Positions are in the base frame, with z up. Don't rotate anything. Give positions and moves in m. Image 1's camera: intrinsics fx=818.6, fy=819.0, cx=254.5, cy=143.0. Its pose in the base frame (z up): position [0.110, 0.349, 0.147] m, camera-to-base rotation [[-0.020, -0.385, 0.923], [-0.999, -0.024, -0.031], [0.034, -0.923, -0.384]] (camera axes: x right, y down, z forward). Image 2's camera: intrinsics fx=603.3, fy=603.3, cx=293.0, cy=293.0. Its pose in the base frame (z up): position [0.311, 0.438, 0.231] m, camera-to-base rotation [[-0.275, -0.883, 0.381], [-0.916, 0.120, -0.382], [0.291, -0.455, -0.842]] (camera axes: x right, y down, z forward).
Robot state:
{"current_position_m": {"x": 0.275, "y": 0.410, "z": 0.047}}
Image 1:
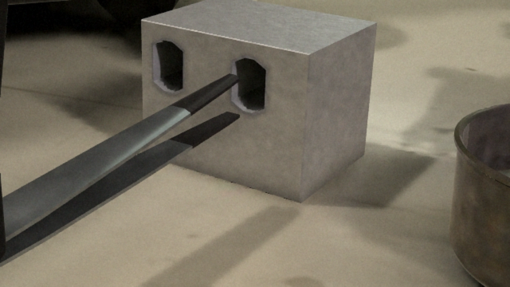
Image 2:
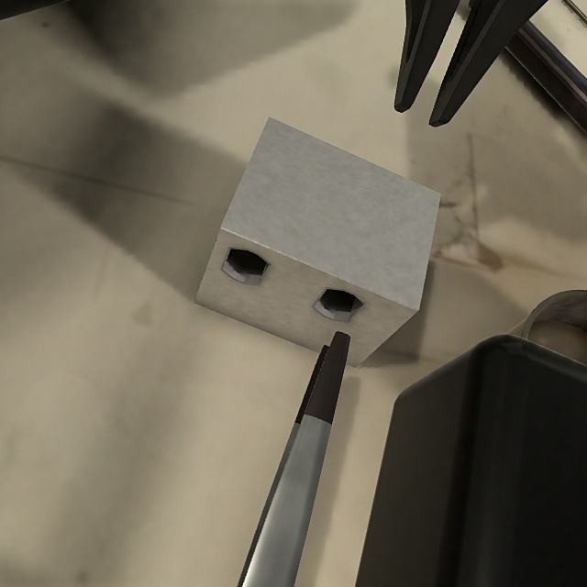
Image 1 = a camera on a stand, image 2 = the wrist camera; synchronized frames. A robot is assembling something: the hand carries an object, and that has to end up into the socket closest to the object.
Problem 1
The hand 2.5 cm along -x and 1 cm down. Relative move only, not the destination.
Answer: {"x": -0.025, "y": 0.000, "z": -0.010}
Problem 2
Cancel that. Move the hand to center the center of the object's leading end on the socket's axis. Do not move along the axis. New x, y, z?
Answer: {"x": 0.276, "y": 0.412, "z": 0.047}
